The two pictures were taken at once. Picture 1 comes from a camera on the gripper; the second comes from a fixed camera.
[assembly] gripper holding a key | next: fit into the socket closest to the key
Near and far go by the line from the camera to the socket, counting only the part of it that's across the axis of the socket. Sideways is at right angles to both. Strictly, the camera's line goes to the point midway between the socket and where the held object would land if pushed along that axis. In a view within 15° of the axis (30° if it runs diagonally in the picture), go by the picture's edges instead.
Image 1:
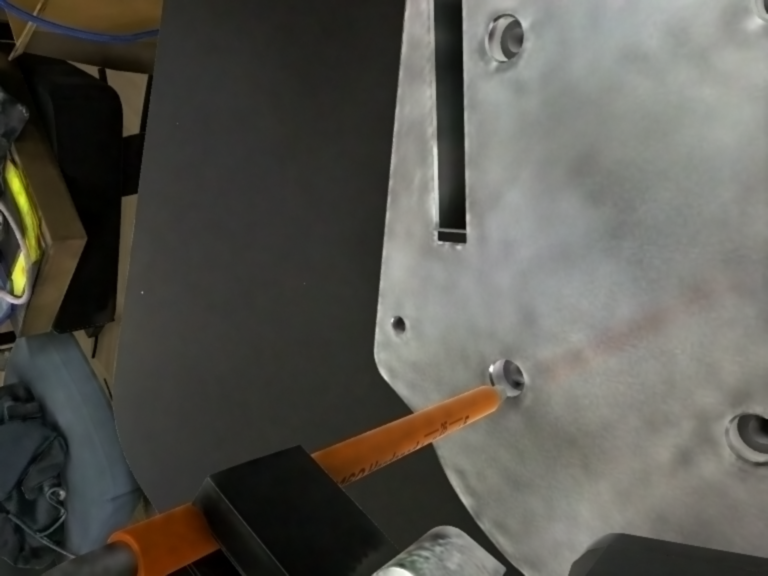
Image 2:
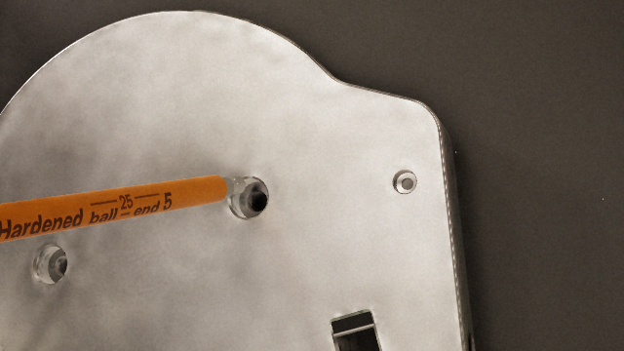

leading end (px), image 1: (500, 392)
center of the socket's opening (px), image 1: (506, 378)
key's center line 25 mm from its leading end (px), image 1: (469, 406)
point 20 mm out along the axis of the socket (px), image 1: (466, 396)
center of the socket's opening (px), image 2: (248, 197)
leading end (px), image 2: (240, 184)
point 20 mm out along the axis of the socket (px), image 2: (218, 187)
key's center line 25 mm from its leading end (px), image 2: (184, 193)
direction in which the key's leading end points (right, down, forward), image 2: [0.50, -0.08, 0.86]
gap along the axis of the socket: 3 mm
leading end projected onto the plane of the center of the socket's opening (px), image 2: (245, 186)
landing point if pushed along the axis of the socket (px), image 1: (507, 389)
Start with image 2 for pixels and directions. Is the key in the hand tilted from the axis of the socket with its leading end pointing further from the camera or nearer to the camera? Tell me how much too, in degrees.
nearer, 6°
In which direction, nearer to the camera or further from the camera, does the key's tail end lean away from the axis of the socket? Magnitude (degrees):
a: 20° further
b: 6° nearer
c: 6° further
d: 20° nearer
c
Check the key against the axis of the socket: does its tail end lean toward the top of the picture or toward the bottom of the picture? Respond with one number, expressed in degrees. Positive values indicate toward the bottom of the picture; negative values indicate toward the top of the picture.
17
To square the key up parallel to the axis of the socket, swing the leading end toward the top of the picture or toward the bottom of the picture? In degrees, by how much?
down, 17°
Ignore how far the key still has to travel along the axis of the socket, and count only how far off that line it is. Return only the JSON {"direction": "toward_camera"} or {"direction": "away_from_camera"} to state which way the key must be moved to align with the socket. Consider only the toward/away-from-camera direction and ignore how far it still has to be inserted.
{"direction": "toward_camera"}
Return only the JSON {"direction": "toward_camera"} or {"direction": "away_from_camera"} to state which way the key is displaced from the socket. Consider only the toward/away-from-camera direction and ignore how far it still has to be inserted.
{"direction": "away_from_camera"}
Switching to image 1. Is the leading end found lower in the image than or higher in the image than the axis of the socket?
lower
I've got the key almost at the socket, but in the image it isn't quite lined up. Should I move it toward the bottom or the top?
top
